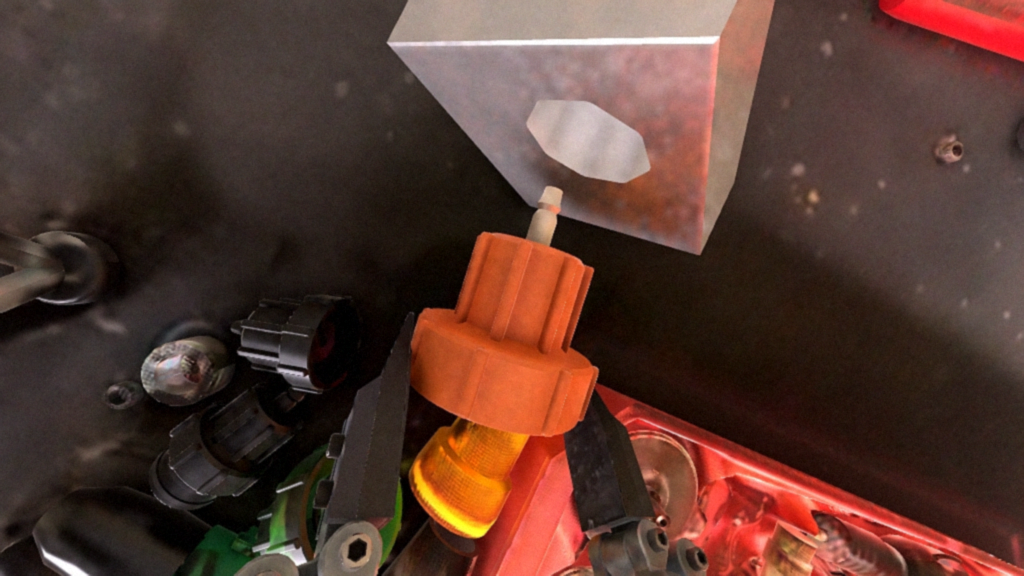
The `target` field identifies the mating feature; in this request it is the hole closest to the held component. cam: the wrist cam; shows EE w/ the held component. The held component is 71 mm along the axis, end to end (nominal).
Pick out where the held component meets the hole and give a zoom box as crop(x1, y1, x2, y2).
crop(320, 50, 740, 470)
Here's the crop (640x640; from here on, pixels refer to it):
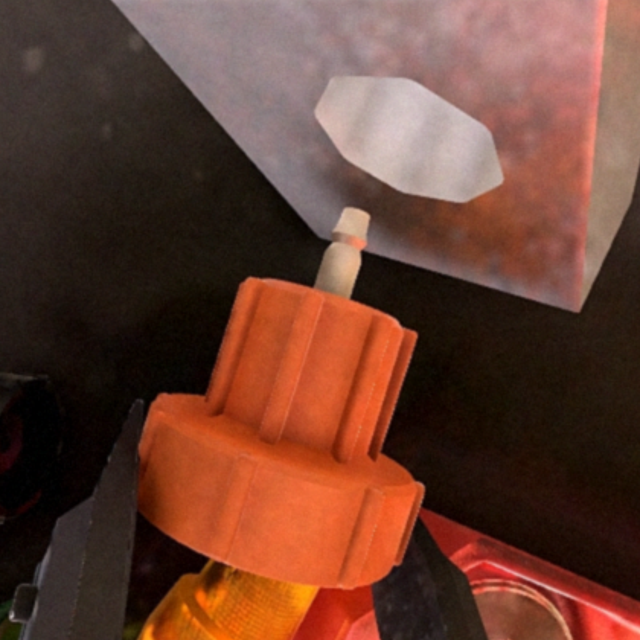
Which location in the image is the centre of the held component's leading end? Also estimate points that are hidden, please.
(357, 212)
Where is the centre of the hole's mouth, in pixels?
(405, 146)
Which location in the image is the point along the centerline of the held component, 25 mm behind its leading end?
(323, 320)
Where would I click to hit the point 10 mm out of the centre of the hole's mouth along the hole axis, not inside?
(384, 188)
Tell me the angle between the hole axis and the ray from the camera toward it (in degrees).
63
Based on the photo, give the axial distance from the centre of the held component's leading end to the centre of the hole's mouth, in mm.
15
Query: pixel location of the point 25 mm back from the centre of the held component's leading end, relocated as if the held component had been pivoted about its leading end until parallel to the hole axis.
(307, 313)
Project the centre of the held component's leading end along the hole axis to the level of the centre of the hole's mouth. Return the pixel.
(387, 151)
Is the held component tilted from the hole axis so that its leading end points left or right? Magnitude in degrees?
8 deg left
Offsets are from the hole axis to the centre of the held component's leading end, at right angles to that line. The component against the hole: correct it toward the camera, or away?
toward the camera
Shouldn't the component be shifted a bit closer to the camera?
Yes
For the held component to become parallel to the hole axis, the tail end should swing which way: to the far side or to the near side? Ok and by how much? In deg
4 deg to the near side
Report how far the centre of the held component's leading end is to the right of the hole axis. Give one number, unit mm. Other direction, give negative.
-3
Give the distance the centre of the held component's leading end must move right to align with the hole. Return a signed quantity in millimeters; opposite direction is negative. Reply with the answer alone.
3
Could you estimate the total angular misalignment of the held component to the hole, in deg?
9
